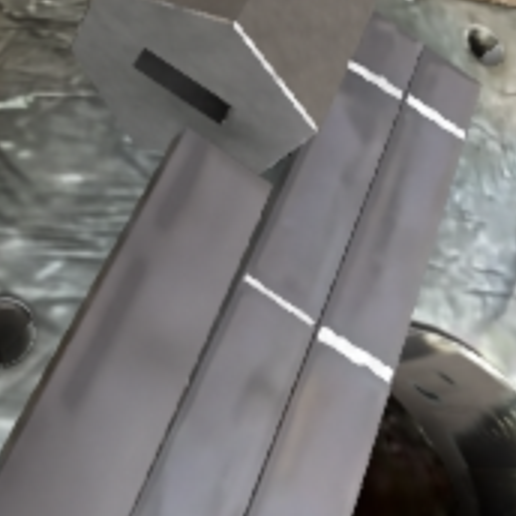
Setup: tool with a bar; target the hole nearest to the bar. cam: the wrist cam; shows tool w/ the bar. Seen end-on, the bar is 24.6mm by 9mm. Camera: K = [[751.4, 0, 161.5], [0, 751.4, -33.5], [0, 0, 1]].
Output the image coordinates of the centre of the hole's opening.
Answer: [183, 86]
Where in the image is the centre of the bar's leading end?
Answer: [223, 159]
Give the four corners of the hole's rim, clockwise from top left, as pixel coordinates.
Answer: [143, 46], [237, 109], [220, 125], [131, 65]
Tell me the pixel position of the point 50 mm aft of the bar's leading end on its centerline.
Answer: [120, 366]
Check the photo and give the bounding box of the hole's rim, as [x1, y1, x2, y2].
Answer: [131, 46, 237, 125]
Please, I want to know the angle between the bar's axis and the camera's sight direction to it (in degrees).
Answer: 64.1°
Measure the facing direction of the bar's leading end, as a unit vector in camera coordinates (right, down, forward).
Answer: [0.45, -0.67, 0.59]
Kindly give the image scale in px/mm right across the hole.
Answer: 4.0
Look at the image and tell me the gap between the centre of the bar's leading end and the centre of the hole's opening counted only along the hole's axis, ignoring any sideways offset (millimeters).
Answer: 11.7 mm
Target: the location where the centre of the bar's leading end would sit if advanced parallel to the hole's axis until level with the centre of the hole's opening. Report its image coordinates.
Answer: [243, 121]
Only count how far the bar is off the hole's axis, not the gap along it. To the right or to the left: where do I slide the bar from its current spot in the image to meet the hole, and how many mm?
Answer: To the left, 17.1 mm
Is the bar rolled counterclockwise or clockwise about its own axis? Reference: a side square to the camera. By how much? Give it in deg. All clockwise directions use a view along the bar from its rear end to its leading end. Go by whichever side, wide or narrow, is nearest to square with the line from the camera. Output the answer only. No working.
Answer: clockwise, 14.4°
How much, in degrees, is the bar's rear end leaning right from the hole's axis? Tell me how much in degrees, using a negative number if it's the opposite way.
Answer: +1.3
